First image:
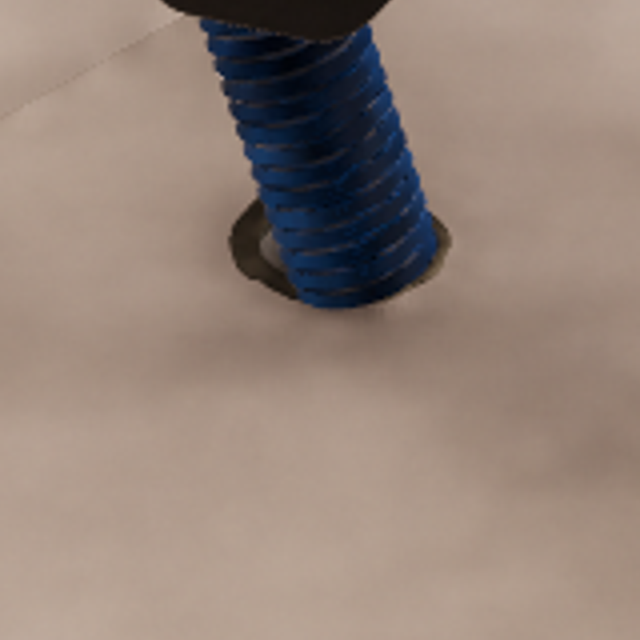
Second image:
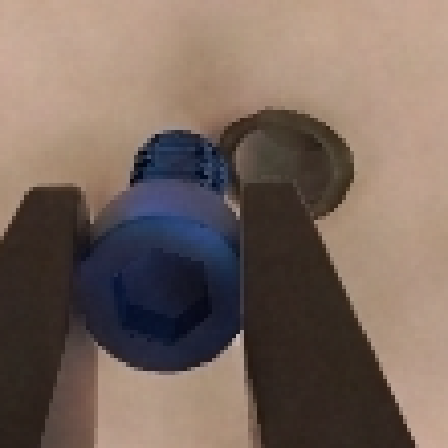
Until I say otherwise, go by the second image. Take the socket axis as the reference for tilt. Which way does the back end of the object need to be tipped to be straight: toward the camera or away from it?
The back end needs to be tipped away from the camera.

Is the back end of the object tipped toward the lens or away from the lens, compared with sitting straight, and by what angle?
Toward the lens, 18.2°

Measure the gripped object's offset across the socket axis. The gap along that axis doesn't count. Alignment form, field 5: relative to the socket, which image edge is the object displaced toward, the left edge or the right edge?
Left edge

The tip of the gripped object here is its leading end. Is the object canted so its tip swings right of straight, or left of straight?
Left

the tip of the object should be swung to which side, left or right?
right
